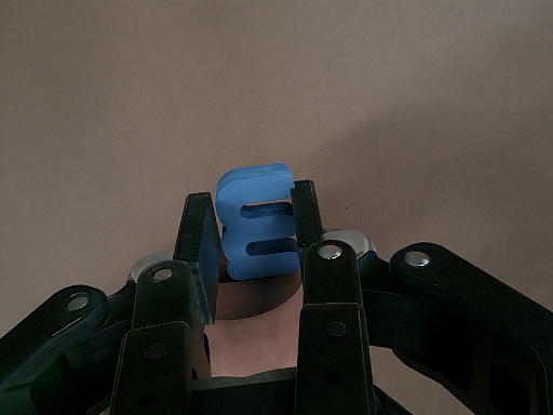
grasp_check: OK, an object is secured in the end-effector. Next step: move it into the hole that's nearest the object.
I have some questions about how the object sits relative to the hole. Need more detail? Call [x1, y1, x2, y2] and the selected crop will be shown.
[170, 90, 440, 360]
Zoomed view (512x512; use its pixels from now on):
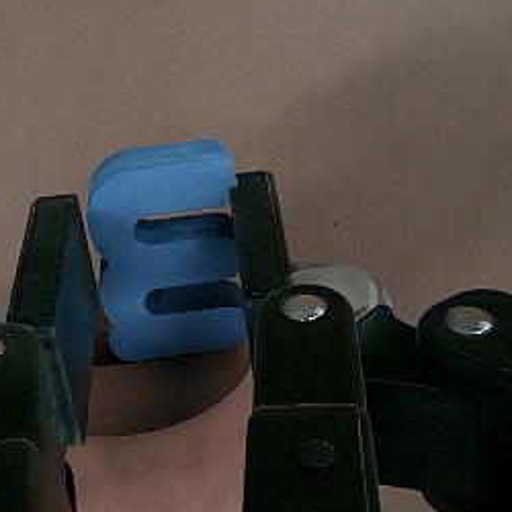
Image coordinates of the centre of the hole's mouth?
[129, 345]
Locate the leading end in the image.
[180, 342]
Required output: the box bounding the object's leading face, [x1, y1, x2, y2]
[118, 321, 244, 364]
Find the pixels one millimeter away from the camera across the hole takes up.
3.5
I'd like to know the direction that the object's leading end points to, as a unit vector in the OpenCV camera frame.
[0.09, 0.86, 0.51]
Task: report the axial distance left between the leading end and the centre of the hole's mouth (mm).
1
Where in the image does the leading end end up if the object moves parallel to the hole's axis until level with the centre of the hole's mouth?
[180, 345]
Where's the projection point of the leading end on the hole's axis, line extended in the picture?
[128, 342]
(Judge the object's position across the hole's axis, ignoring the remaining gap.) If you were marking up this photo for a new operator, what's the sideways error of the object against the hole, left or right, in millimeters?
Right, 9 mm
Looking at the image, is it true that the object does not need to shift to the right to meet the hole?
Yes
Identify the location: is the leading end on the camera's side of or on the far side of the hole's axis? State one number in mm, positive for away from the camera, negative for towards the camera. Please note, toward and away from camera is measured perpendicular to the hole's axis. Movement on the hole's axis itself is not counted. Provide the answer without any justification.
-2
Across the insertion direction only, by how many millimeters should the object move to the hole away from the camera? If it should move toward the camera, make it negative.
+2 mm
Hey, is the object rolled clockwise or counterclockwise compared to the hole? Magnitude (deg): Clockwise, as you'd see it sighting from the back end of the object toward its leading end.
1° counterclockwise
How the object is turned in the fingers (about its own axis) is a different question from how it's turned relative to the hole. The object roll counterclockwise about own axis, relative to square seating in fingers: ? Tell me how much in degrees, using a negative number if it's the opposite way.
1
